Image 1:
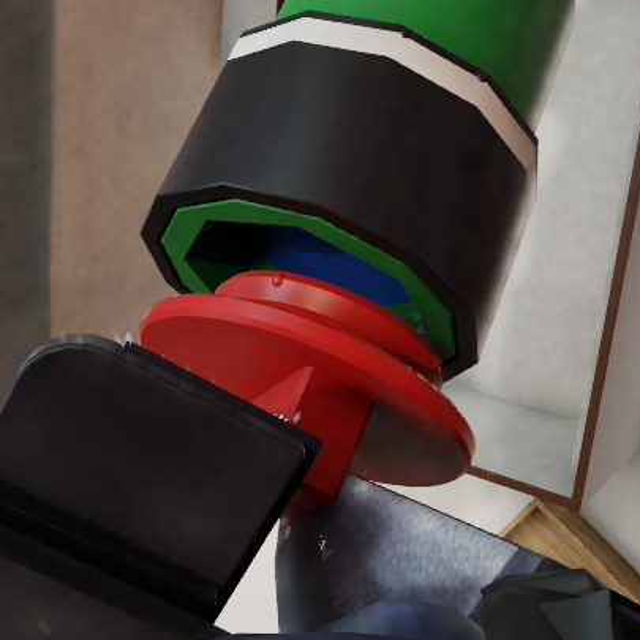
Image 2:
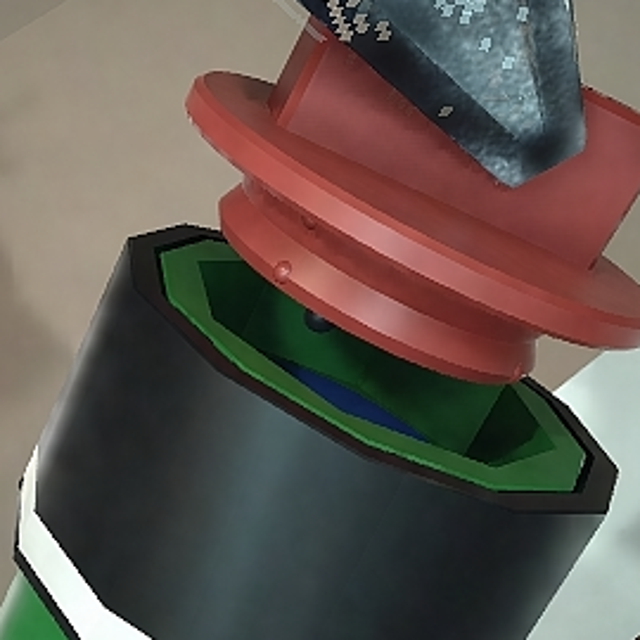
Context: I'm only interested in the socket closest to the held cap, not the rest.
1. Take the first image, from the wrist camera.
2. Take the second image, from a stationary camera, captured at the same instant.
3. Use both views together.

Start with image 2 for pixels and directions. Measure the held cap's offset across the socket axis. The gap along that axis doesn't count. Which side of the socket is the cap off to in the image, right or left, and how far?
Left, 4 mm
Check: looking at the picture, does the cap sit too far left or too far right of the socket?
Too far left
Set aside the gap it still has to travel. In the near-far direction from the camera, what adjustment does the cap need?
Move it nearer the camera.
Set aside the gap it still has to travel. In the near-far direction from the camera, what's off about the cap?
It's too far from the camera.
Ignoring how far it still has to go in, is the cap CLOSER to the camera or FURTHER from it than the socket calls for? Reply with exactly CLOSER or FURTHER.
FURTHER
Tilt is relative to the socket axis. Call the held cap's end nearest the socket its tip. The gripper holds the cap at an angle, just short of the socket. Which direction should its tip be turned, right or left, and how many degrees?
Right, 1.5 degrees
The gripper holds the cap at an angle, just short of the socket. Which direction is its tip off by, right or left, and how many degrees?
Left, 1.5 degrees
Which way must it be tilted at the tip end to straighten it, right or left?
right
